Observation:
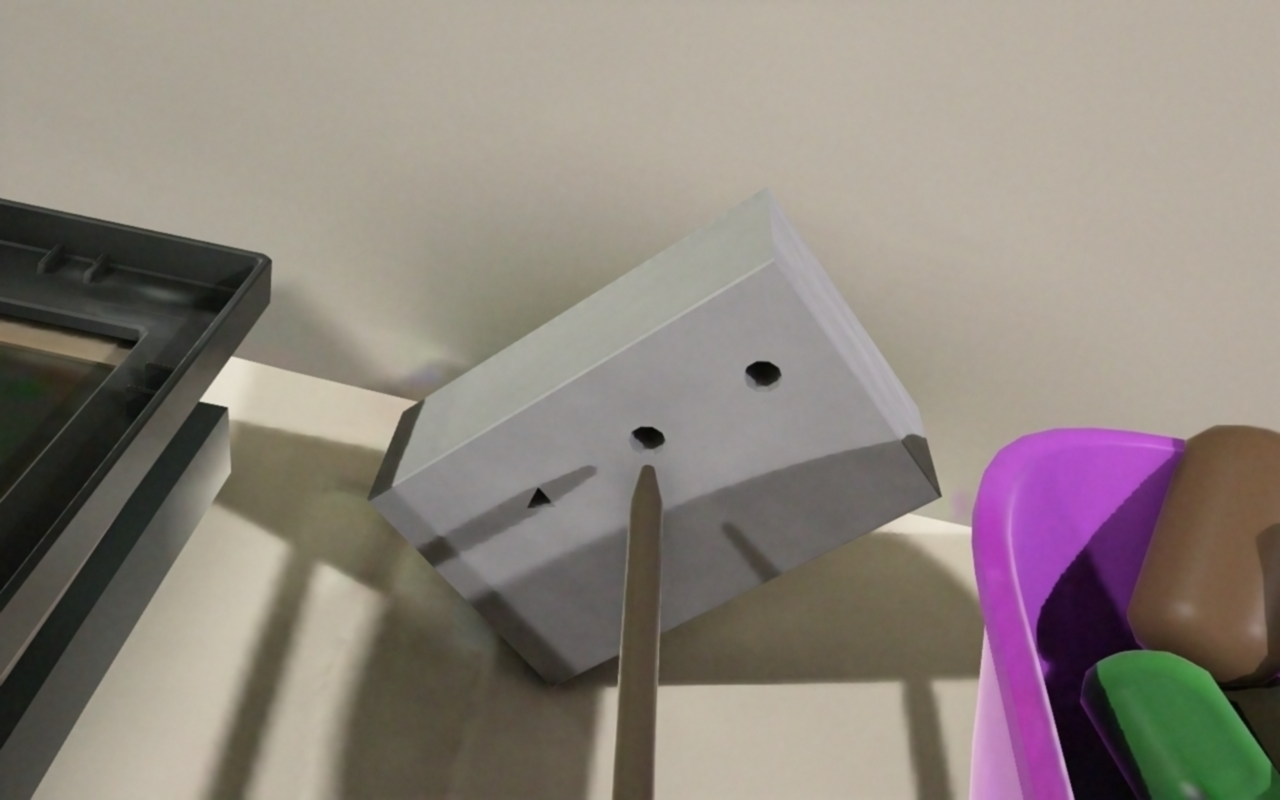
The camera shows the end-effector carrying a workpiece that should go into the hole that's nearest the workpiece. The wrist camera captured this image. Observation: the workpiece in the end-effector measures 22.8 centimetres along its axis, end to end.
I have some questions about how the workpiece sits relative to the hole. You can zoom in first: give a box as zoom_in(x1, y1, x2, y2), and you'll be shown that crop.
zoom_in(560, 390, 740, 570)
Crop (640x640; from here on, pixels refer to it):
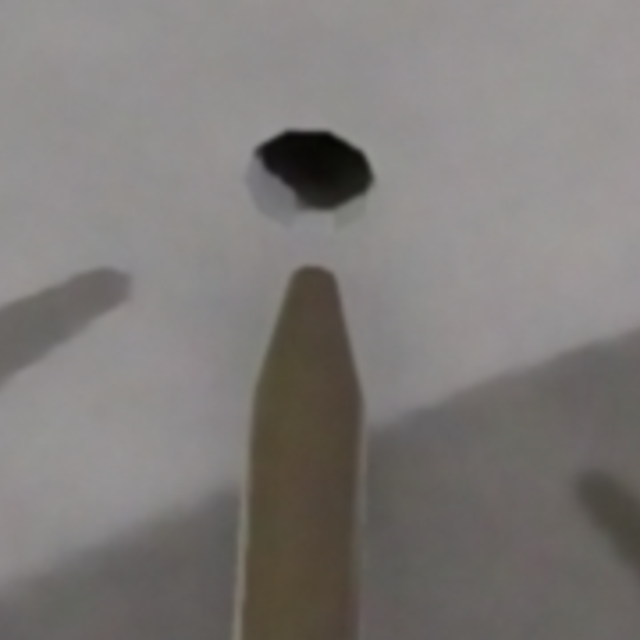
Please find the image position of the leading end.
[312, 284]
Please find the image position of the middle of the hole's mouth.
[310, 181]
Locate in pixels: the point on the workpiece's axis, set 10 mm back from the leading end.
[307, 422]
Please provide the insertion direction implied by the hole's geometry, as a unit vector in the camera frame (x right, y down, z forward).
[0.05, -0.53, 0.85]
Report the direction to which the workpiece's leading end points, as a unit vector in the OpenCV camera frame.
[0.03, -0.58, 0.82]
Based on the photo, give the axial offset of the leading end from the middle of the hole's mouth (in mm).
9.0
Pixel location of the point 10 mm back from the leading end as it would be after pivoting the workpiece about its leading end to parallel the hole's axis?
[302, 411]
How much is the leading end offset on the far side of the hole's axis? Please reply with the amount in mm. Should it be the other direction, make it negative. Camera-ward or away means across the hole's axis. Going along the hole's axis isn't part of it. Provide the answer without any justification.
-0.2
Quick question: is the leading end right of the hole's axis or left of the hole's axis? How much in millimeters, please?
0.5 mm right
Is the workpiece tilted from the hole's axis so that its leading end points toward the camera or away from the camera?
toward
